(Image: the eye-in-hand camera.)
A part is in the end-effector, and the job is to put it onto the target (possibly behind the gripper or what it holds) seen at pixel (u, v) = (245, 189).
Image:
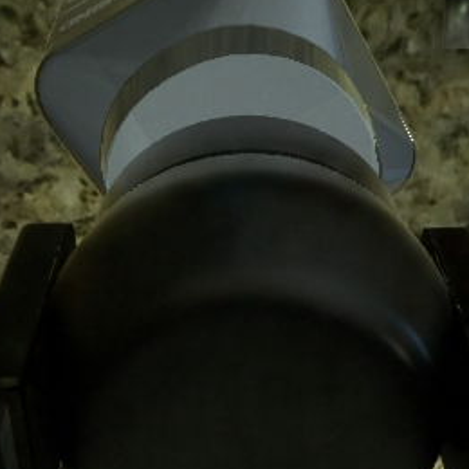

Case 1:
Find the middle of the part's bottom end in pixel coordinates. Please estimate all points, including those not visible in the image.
(248, 258)
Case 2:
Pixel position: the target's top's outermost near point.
(220, 54)
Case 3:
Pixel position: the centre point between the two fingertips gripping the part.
(248, 269)
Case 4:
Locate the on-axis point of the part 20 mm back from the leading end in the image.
(250, 333)
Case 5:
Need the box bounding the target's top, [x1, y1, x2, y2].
[103, 53, 383, 309]
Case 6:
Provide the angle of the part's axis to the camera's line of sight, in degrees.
30
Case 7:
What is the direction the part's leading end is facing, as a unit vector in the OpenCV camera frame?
[-0.04, -0.48, 0.88]
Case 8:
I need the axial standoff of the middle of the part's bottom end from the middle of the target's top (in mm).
2.5
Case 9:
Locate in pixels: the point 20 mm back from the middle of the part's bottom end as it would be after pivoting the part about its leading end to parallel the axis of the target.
(261, 331)
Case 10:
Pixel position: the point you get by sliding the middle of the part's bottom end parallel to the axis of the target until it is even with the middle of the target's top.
(247, 250)
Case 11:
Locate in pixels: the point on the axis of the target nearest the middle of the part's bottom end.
(247, 197)
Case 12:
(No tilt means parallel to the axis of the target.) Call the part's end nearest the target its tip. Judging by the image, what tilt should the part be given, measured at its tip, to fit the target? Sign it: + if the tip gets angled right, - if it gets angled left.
-4°
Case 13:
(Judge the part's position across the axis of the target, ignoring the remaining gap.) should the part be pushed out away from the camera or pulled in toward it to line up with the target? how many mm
pulled in toward the camera, 10.2 mm
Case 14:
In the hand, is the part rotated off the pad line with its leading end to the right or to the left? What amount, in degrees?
0 deg
